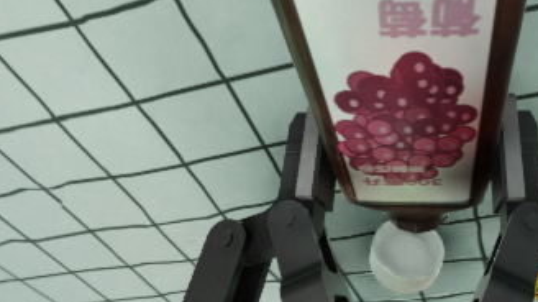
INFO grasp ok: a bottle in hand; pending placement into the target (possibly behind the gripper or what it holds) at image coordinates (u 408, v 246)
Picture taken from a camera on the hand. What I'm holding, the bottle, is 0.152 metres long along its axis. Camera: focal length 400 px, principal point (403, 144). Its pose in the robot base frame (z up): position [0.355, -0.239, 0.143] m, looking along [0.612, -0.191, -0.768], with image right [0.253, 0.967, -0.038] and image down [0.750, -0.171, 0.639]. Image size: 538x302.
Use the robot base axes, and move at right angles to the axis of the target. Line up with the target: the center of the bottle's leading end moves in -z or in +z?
+z

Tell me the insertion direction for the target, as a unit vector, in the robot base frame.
[0.91, -0.40, 0.00]

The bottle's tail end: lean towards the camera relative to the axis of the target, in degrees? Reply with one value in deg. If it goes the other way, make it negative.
+16

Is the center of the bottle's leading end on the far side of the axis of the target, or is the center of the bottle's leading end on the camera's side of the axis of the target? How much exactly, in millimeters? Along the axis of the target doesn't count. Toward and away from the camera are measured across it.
2.9 mm to the far side

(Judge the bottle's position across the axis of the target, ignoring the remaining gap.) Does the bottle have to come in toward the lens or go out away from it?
in

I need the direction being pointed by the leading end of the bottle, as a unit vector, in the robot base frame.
[0.95, -0.19, -0.23]

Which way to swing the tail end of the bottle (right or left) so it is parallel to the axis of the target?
Right
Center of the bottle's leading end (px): (417, 202)
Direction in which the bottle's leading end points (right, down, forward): [0.06, 0.60, 0.80]
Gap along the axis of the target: 29.9 mm
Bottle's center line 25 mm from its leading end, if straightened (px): (428, 164)
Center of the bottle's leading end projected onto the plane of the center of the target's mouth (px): (407, 240)
